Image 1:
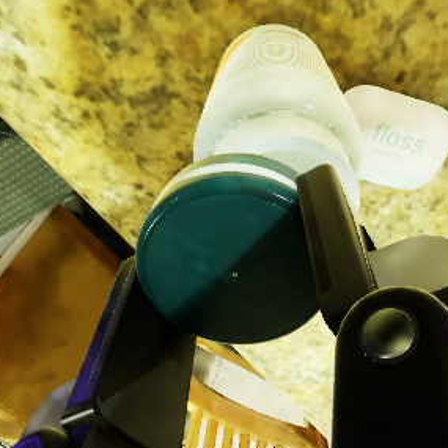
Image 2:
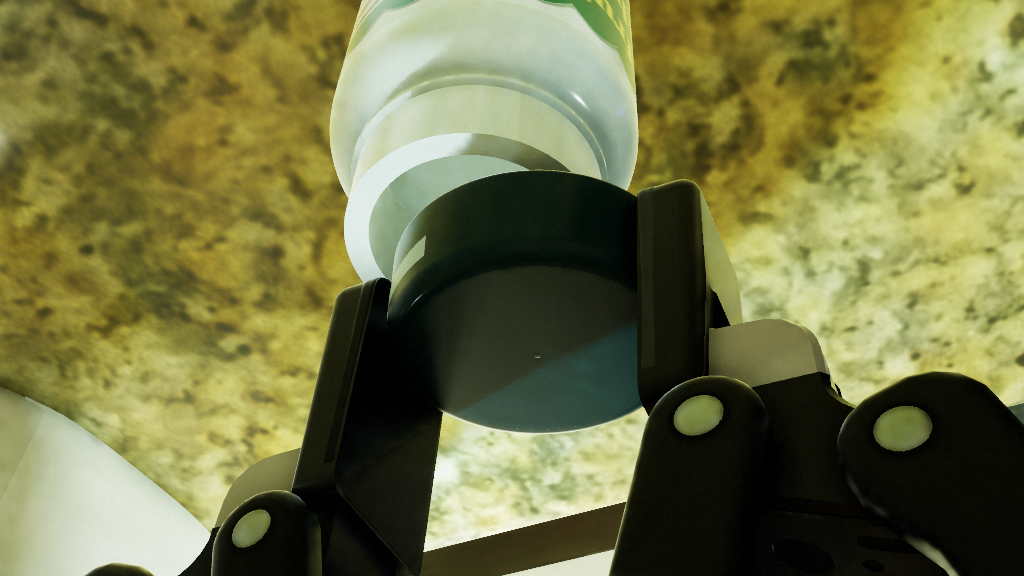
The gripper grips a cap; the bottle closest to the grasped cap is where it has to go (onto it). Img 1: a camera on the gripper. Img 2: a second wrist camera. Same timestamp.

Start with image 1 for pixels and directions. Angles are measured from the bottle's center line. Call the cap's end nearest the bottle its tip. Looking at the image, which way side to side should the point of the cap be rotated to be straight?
Left

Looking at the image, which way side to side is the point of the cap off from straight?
Right

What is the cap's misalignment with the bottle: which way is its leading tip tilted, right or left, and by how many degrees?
Right, 1.9 degrees

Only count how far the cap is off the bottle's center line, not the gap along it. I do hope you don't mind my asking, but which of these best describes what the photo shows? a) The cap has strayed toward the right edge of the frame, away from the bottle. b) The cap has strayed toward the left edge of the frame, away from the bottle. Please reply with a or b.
b

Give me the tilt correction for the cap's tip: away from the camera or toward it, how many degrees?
Toward the camera, 7.5°

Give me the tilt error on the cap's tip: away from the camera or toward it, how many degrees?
Away from the camera, 7.5°

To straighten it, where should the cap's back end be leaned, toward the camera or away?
It should be leaned away from the camera.

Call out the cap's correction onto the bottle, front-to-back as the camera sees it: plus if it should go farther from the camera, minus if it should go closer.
-2.1 mm

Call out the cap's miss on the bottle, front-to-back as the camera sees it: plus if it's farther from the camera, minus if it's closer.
+2.1 mm

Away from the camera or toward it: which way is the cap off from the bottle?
away
